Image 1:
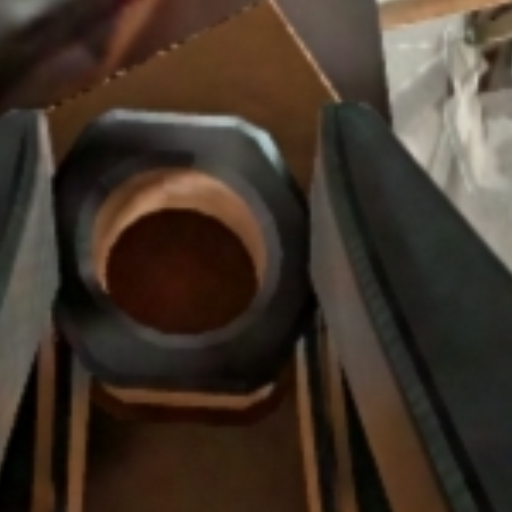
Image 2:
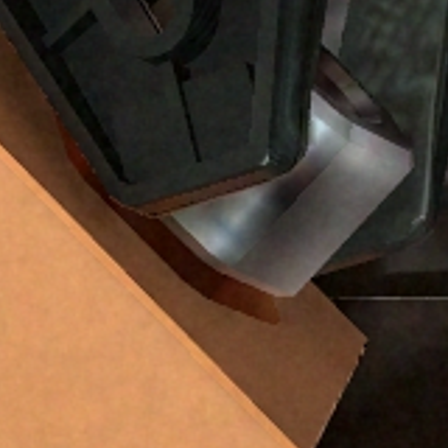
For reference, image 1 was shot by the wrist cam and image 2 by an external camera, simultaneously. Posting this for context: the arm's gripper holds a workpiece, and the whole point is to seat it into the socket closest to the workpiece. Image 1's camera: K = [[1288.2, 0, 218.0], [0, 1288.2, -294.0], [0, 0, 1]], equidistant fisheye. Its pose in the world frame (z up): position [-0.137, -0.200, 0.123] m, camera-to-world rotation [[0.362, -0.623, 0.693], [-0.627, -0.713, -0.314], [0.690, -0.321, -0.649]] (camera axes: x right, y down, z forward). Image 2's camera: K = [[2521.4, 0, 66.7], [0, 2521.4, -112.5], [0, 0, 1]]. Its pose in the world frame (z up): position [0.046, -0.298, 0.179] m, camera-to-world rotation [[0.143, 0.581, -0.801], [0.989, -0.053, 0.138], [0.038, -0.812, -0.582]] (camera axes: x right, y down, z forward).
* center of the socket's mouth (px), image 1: [182, 290]
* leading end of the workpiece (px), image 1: [181, 282]
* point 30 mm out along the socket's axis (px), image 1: [177, 191]
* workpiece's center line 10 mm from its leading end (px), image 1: [179, 261]
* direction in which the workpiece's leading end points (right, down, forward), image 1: [-0.01, 0.58, 0.82]
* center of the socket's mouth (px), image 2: [164, 207]
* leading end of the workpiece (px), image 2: [177, 201]
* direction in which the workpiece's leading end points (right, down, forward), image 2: [-0.65, 0.74, 0.17]
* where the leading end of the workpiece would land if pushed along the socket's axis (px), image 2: [167, 211]
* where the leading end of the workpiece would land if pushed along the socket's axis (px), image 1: [181, 285]
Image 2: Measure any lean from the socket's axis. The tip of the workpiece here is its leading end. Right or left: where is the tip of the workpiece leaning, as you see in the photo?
right
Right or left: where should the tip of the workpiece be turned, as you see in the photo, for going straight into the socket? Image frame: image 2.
left
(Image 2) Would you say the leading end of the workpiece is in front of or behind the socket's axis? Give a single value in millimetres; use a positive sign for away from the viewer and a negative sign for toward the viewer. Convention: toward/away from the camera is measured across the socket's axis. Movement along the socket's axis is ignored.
-0.1
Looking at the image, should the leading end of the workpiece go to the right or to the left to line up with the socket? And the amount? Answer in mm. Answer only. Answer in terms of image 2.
0.4 mm left
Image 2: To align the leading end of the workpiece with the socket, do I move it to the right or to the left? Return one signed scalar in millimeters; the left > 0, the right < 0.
0.4
